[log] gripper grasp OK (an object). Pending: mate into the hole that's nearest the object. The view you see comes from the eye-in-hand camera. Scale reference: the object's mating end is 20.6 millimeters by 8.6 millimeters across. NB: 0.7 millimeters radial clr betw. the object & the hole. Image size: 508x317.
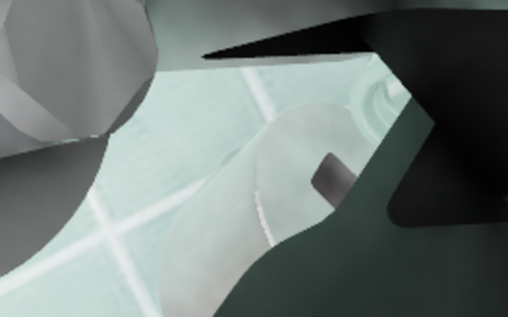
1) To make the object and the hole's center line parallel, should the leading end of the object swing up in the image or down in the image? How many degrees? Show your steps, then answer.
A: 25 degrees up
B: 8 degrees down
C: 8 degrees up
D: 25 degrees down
Leading end at [363, 110]
10 mm back along its center line: [411, 102]
If it were straight, that would be at [401, 76]
The difference has a component of 26.4 px down in the image
At about 6.31 px/mm, that's 26.4 / 6.31 = 4.2 mm
Its back end leans asin(4.2 / 10) = 25° that way, so its leading end points up in the image
Answer: D
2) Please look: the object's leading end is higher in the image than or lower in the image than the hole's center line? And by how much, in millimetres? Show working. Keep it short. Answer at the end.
Leading end at [363, 110], hole at [364, 210]
Gap along the axis ≈ 12.1 mm
Pushed straight in, it lands at [321, 149]
Its miss has a component of 74.6 px up in the image
Scale that way ≈ 5.93 px/mm
Offset = 74.6 / 5.93 = 12.6 mm
Answer: higher, 12.6 mm
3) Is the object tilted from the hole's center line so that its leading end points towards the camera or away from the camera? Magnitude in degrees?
away, 8 degrees
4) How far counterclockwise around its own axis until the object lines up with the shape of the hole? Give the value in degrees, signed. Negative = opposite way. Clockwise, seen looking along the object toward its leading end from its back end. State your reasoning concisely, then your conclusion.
Across its leading end, its midline runs from [351, 86] to [376, 135]
Matched to the hole, that would run from [351, 86] to [376, 134]
So it's rolled about 0°
Answer: 0
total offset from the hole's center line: 12.6 mm
